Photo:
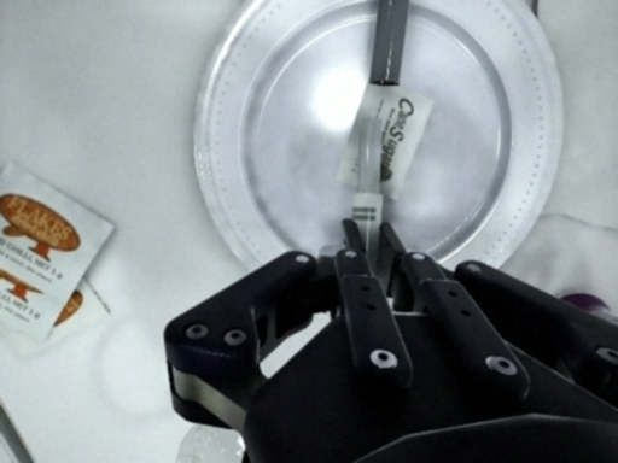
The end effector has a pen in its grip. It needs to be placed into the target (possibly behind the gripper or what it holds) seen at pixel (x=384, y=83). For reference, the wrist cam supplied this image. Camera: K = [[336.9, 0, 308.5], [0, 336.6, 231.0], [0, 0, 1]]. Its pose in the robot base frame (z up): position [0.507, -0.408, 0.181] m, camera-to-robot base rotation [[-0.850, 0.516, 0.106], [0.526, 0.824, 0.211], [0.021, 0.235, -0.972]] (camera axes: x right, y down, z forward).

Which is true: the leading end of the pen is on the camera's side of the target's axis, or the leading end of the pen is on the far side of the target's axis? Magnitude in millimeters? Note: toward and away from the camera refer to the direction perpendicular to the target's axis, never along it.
Unclear from this view: probably between 16.0 mm to the camera's side and 1.0 mm to the camera's side. A closer look or another angle would help.
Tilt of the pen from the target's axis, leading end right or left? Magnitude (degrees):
3.7 degrees left
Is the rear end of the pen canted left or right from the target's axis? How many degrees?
3.7 degrees right
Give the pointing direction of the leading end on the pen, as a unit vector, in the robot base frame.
[-0.56, -0.80, -0.22]
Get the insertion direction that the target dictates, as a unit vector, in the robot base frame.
[-0.58, -0.81, 0.04]
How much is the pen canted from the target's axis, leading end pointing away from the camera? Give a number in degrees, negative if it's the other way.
14.7
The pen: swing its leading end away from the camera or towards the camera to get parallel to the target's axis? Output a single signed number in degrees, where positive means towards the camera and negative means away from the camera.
14.7
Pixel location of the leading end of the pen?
(371, 120)
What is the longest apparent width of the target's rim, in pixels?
29
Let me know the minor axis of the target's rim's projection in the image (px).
5
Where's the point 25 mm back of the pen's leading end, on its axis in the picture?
(368, 171)
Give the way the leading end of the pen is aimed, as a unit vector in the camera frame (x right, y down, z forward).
[0.05, -1.00, -0.02]
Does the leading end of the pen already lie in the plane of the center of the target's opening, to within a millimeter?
No
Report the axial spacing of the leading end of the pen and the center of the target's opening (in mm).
17.7
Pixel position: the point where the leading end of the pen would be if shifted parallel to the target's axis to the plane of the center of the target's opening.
(375, 81)
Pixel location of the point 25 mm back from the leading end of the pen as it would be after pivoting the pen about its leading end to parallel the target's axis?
(365, 172)
